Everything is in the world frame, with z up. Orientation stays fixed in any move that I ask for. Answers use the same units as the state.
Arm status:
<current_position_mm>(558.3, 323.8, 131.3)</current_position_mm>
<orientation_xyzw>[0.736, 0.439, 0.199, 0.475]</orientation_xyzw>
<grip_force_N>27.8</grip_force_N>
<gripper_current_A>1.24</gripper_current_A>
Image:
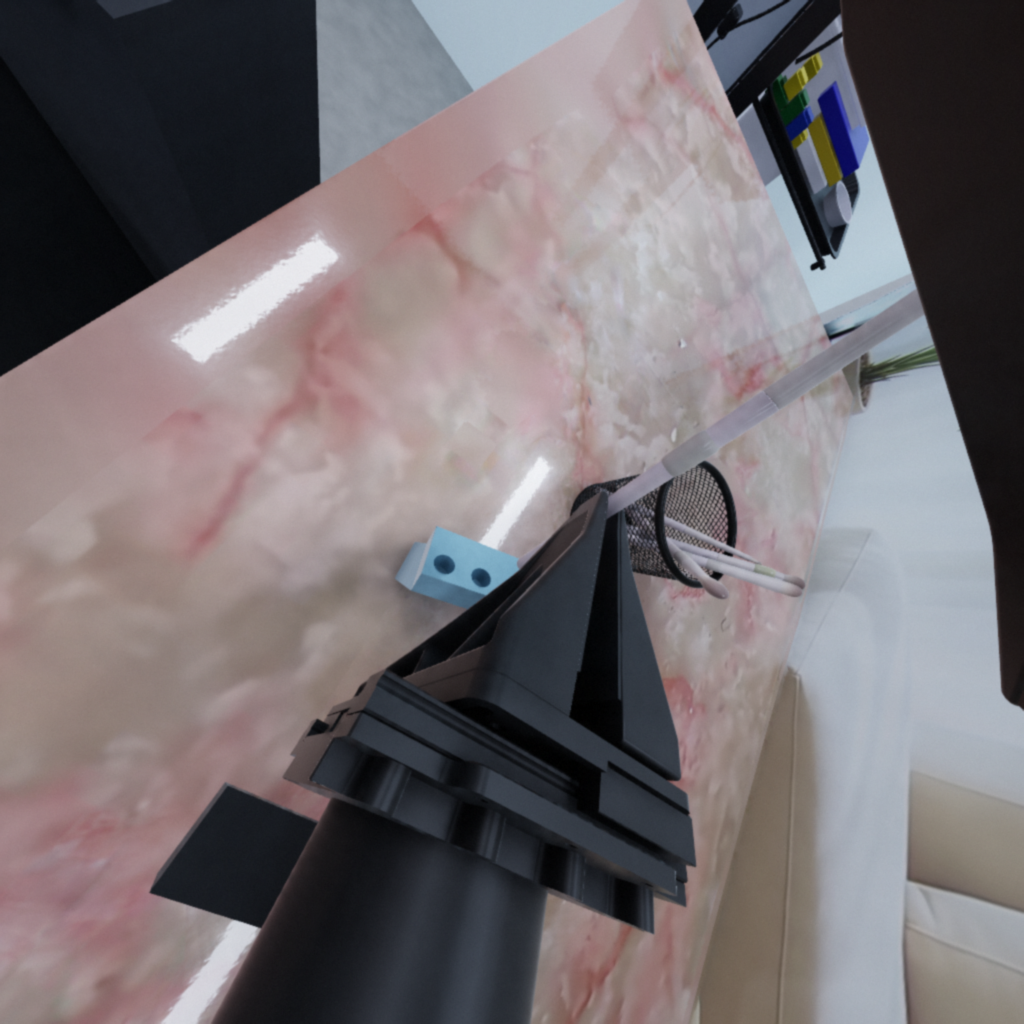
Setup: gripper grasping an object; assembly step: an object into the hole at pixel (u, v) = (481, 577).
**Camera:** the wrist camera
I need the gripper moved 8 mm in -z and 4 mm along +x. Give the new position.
(562.3, 323.8, 123.3)
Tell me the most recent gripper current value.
1.24 A
